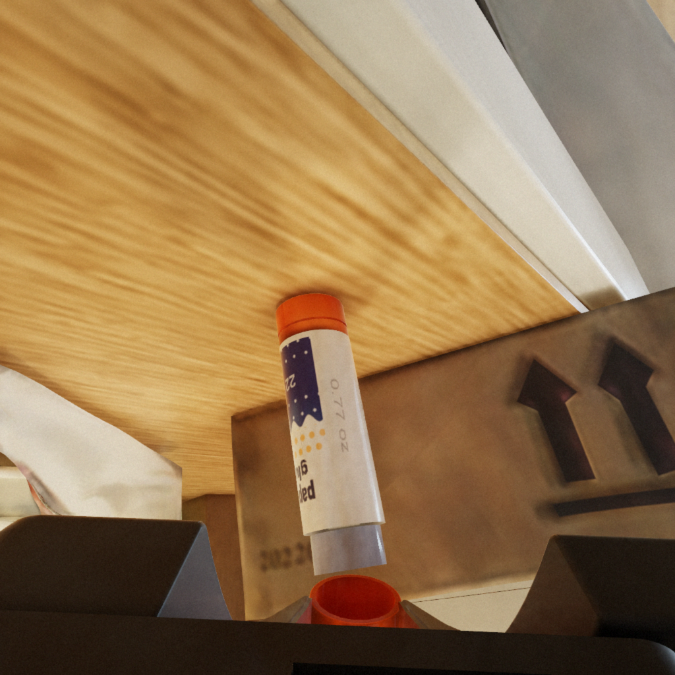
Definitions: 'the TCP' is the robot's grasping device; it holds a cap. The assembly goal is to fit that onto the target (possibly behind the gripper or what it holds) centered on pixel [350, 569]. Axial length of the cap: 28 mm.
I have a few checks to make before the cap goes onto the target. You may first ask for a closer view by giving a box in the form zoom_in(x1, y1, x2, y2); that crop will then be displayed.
zoom_in(250, 515, 410, 675)
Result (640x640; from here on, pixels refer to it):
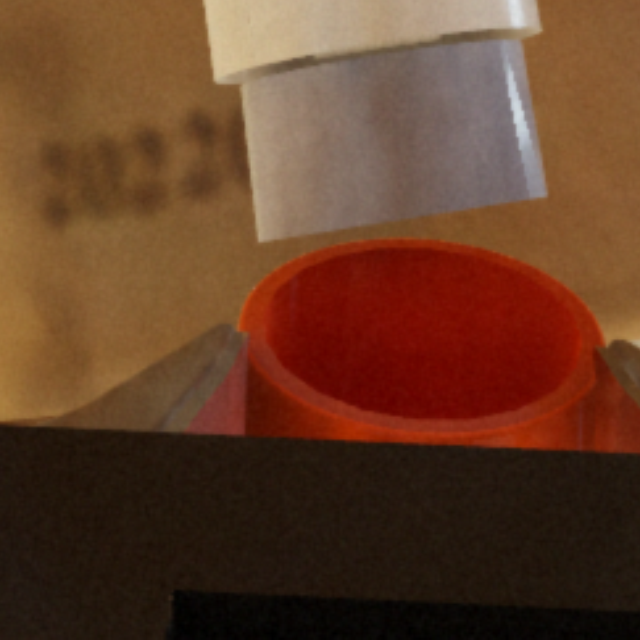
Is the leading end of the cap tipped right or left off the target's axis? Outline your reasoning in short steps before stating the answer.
Leading end at [422, 327]
10 mm back along its center line: [415, 461]
If it were straight, that would be at [444, 483]
The difference has a component of 26.0 px left
At about 13.88 px/mm, that's 26.0 / 13.88 = 1.9 mm
Its rear end leans asin(1.9 / 10) = 11° that way, so its leading end points right
Answer: right
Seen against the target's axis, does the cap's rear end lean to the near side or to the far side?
far side
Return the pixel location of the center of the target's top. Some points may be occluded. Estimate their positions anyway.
[403, 219]
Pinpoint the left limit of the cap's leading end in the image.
[238, 322]
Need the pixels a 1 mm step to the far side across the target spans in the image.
0.0
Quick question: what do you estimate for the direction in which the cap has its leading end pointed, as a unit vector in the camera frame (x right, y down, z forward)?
[0.05, -1.00, -0.02]
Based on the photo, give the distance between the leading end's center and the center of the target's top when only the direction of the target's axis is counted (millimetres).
7.3 mm
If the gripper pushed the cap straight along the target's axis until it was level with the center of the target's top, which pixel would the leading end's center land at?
[406, 218]
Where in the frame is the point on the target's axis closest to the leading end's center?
[419, 327]
